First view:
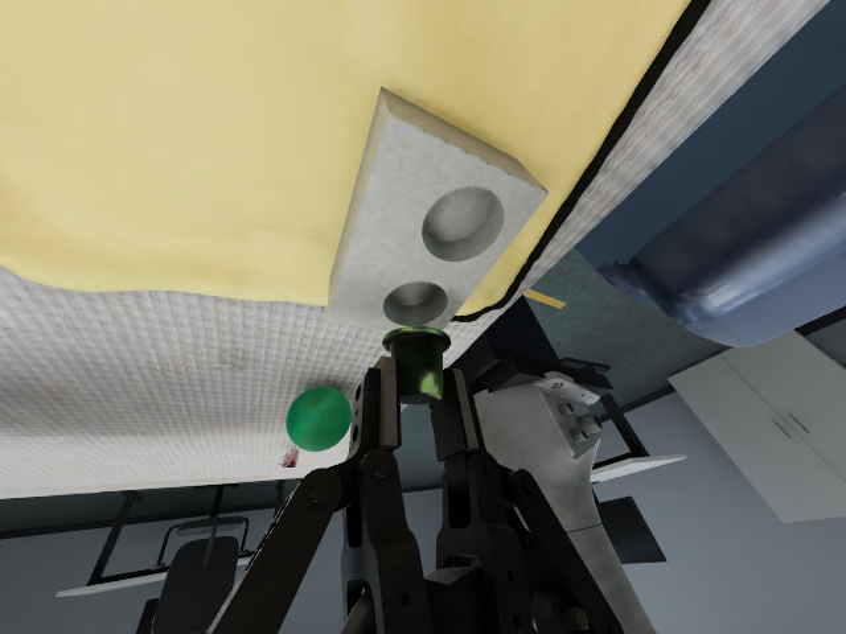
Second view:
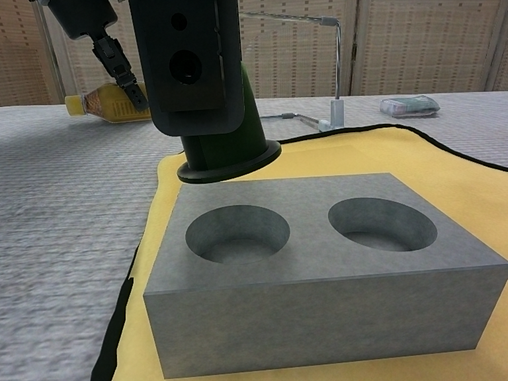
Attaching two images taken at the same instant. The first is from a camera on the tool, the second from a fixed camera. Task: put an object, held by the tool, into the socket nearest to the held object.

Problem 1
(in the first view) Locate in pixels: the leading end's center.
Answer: [416, 341]
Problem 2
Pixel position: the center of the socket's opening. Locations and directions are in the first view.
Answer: [415, 305]
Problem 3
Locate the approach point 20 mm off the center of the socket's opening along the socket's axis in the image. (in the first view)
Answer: [421, 334]
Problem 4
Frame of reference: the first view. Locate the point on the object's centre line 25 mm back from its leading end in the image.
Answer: [417, 391]
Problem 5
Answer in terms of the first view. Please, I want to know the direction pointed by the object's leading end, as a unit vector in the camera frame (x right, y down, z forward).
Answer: [-0.02, -0.86, 0.51]
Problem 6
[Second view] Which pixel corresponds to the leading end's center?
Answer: [230, 162]
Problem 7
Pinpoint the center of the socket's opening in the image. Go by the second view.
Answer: [238, 229]
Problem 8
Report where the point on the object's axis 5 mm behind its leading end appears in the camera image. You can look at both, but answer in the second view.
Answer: [226, 147]
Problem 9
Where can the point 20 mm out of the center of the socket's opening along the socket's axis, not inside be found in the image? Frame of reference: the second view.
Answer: [235, 177]
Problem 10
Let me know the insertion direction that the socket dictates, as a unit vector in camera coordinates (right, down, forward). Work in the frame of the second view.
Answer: [0.02, 0.90, 0.43]
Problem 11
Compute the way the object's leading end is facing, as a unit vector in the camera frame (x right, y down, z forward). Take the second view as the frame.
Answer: [0.23, 0.89, 0.38]
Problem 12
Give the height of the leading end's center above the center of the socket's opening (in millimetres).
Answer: 24.3 mm
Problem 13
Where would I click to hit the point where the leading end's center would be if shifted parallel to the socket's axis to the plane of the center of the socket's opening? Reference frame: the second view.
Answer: [234, 225]
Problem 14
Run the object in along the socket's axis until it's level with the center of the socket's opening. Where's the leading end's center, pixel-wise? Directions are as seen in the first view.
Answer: [410, 306]
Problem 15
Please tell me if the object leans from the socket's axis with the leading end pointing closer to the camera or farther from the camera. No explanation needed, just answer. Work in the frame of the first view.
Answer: Closer
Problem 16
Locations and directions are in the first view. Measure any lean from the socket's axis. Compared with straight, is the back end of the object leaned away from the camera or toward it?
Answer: Away from the camera
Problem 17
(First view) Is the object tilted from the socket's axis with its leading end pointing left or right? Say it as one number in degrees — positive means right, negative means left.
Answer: 9.1
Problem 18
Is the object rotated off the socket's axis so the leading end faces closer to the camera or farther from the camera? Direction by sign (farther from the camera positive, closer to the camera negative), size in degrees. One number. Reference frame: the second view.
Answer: -3.8
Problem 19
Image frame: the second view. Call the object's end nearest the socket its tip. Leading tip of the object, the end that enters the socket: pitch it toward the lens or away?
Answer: Away
